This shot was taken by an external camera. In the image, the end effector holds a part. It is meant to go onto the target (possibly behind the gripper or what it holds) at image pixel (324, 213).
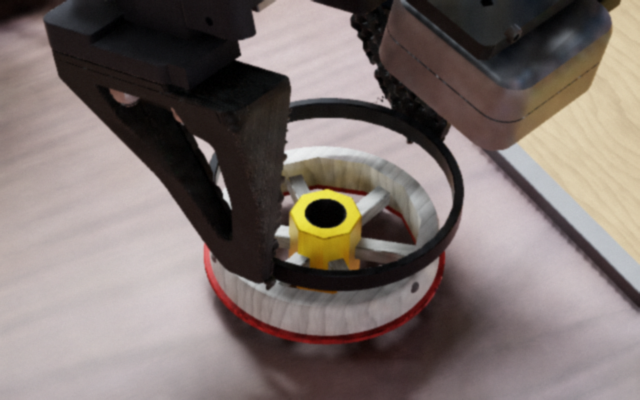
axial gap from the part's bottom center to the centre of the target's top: 7 mm
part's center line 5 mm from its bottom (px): (334, 185)
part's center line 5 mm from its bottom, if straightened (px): (334, 185)
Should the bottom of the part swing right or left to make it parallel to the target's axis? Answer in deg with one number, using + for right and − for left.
1
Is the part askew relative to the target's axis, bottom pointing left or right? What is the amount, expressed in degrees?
left, 1°
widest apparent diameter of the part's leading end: 257 px
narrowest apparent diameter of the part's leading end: 179 px
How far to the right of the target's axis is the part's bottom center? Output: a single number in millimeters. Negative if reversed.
2
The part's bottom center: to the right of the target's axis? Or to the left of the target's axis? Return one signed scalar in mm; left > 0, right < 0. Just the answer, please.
-2
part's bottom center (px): (334, 198)
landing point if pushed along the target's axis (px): (333, 216)
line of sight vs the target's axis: 45°
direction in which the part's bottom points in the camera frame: [-0.04, 0.72, 0.70]
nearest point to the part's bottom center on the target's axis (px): (325, 195)
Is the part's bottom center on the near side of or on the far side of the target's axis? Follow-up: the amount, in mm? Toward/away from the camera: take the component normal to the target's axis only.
near side, 1 mm
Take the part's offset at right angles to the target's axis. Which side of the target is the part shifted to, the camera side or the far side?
The camera side, 1 mm.
